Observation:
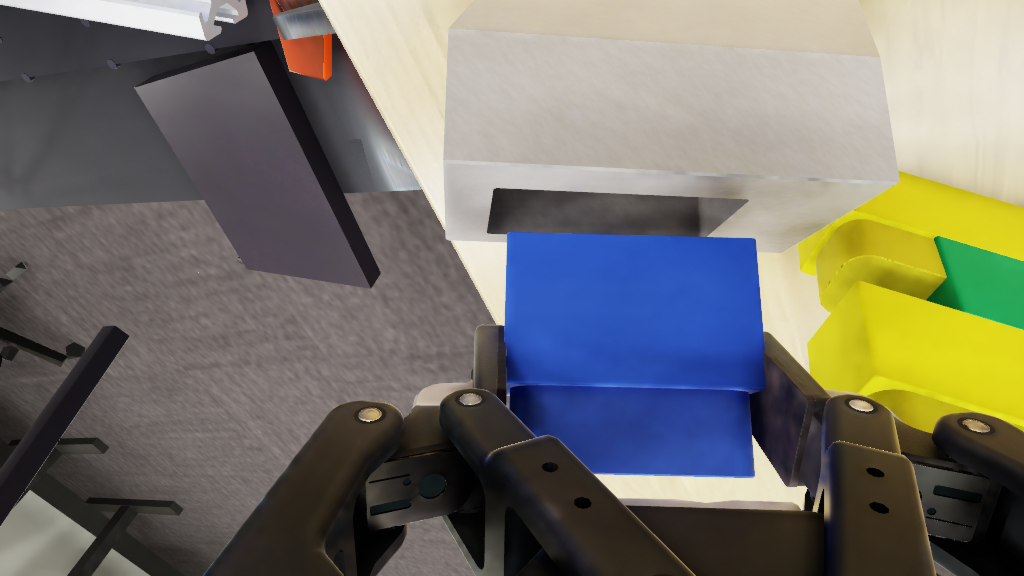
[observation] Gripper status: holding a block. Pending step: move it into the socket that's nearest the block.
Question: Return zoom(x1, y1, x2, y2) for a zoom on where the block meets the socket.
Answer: zoom(320, 6, 890, 576)
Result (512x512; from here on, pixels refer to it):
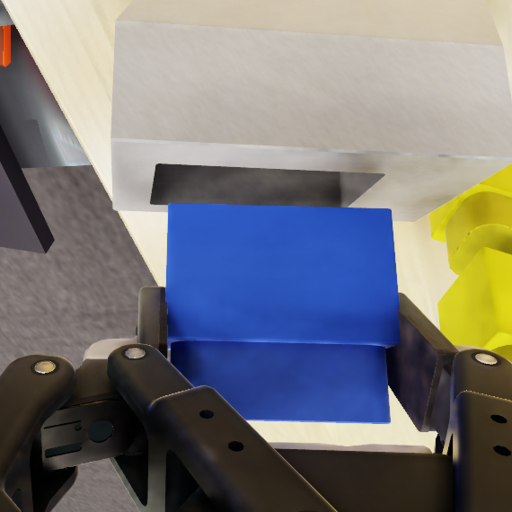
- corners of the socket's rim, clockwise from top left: (155, 163), (386, 173), (341, 212), (149, 204)

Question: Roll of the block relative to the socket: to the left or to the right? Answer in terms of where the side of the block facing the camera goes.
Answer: left

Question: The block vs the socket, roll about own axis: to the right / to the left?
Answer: left
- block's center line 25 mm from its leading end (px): (272, 303)
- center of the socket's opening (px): (259, 190)

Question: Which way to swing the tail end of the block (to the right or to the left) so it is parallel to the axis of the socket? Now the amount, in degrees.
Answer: 1° right
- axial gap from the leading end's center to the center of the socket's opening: 10.0 mm

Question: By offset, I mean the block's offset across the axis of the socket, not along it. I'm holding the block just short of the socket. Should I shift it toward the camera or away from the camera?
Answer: I should shift it toward the camera.

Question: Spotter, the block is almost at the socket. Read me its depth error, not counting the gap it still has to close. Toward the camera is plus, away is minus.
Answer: -2.4 mm
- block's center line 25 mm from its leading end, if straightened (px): (273, 303)
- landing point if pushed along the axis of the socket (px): (269, 192)
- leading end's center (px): (270, 223)
